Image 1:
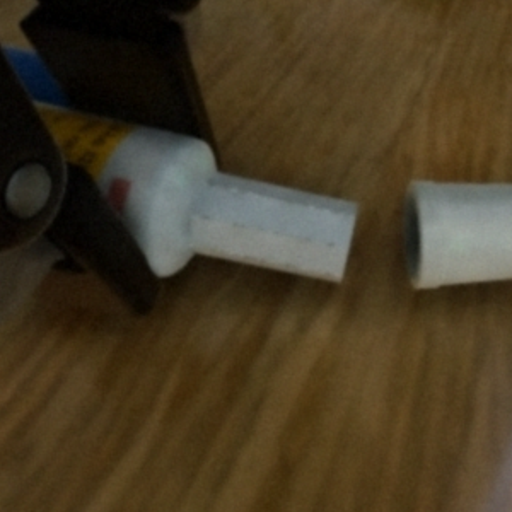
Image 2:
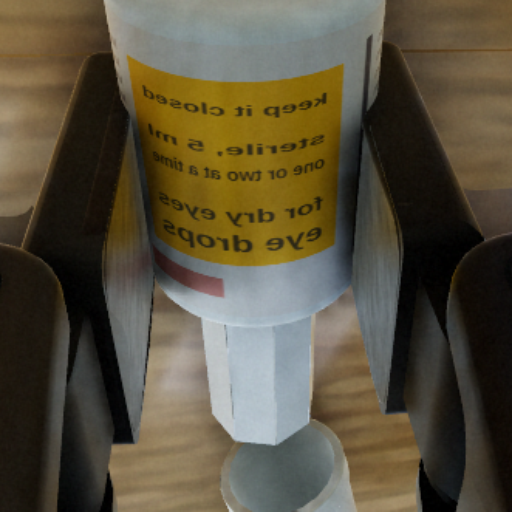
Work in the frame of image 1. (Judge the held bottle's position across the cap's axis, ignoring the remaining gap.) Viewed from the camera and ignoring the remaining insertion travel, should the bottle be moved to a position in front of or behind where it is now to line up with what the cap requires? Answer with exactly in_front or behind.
in_front

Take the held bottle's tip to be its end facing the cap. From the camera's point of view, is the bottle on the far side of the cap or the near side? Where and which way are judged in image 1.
The far side

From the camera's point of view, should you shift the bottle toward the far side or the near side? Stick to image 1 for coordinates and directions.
The near side

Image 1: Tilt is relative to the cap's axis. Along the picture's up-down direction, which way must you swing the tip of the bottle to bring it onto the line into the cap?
Upward

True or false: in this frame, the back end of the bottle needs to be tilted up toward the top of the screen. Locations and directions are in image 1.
False

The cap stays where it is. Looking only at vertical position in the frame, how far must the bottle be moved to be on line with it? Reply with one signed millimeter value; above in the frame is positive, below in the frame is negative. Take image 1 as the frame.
+1.1 mm

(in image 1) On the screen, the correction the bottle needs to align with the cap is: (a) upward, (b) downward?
(a) upward

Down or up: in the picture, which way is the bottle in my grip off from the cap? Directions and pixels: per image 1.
down
